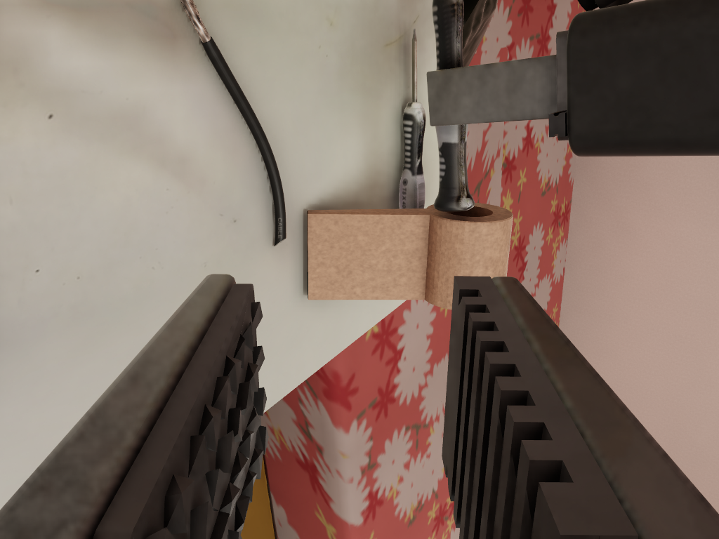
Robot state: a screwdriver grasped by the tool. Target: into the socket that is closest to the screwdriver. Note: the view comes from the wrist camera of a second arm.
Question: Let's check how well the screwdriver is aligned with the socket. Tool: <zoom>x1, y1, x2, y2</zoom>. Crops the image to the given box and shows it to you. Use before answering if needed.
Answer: <zoom>370, 110, 530, 270</zoom>
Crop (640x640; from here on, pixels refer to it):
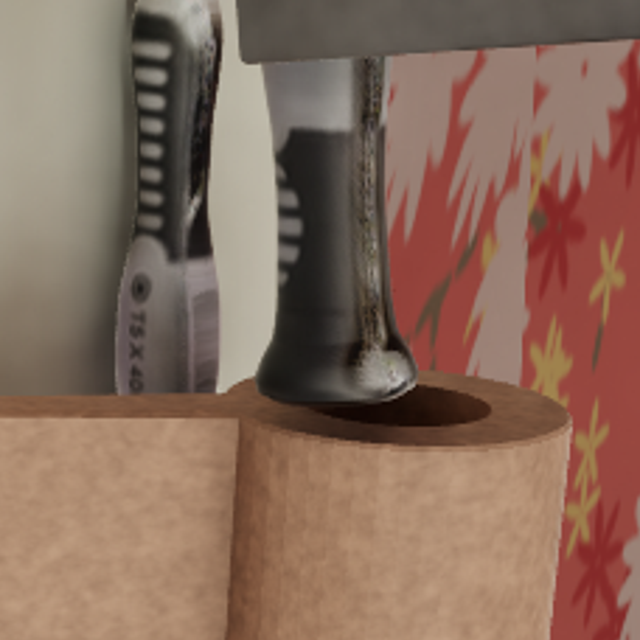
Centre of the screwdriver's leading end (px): (336, 396)
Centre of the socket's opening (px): (395, 403)
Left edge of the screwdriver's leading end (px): (257, 399)
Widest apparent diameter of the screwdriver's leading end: 160 px
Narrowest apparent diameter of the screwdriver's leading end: 30 px
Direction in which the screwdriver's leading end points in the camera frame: [0.08, 0.96, 0.28]
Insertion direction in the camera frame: [-0.02, 0.94, 0.33]
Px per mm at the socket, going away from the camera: 1.8
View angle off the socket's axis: 77°
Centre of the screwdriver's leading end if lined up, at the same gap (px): (397, 375)
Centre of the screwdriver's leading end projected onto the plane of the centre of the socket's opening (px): (334, 425)

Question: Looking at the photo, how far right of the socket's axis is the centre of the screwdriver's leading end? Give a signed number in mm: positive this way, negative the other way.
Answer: -7.2

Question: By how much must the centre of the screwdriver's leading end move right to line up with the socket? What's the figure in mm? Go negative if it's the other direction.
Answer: 7.2

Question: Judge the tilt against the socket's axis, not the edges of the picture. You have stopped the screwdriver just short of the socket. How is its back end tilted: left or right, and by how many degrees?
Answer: Left, 6°

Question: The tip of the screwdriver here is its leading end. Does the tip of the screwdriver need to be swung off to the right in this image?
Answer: No.

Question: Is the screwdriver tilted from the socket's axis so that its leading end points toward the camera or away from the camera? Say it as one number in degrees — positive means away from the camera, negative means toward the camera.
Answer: -2

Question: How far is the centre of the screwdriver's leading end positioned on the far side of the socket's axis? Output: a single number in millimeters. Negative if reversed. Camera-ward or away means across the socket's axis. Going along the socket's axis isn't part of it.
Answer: -13.5

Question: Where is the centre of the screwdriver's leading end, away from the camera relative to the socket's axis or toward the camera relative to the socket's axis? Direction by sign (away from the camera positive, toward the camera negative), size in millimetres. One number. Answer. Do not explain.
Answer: -13.5
